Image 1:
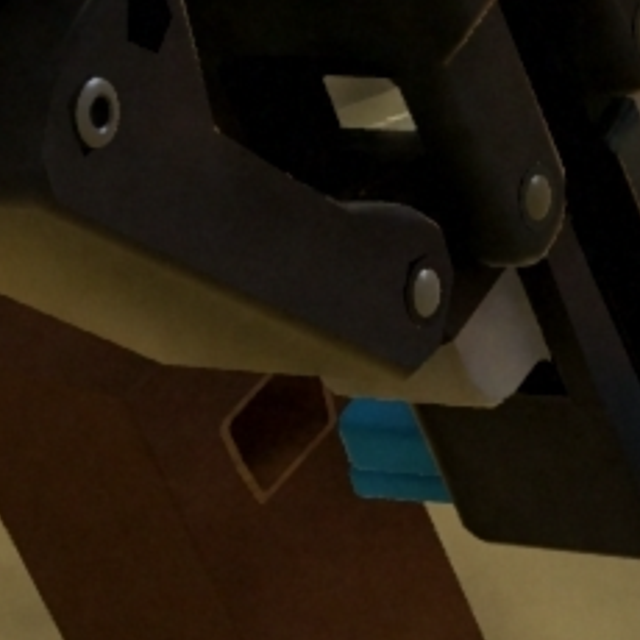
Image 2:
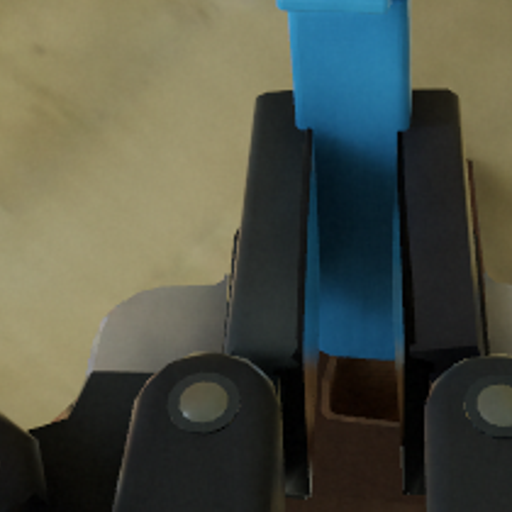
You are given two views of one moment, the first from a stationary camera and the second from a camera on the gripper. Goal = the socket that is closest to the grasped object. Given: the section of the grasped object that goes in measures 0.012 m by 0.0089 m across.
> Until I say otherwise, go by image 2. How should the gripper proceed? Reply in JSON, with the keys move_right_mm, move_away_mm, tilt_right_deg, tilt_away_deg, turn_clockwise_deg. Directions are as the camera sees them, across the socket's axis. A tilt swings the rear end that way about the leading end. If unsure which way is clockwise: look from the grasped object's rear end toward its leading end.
{"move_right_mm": 3.4, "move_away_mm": -1.1, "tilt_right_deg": 11, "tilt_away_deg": 2, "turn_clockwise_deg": -6}

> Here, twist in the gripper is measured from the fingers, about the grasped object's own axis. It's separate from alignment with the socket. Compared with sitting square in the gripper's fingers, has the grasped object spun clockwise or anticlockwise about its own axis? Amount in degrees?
5° clockwise
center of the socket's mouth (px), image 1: (282, 419)
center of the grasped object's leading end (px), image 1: (367, 427)
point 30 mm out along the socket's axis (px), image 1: (518, 479)
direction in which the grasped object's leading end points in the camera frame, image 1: [-0.80, -0.06, 0.60]
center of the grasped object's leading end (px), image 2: (365, 332)
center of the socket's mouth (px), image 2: (379, 387)
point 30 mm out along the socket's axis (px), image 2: (424, 219)
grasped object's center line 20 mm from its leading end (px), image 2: (360, 215)
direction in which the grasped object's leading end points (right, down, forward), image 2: [0.07, 0.81, 0.58]
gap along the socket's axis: 8.0 mm
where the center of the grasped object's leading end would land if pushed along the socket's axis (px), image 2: (355, 373)
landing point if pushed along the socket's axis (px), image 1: (307, 412)

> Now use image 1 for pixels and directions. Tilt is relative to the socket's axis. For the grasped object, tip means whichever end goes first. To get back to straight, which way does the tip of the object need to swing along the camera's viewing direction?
Away from the camera

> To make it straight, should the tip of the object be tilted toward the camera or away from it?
The tip should be tilted 7° away from the camera.
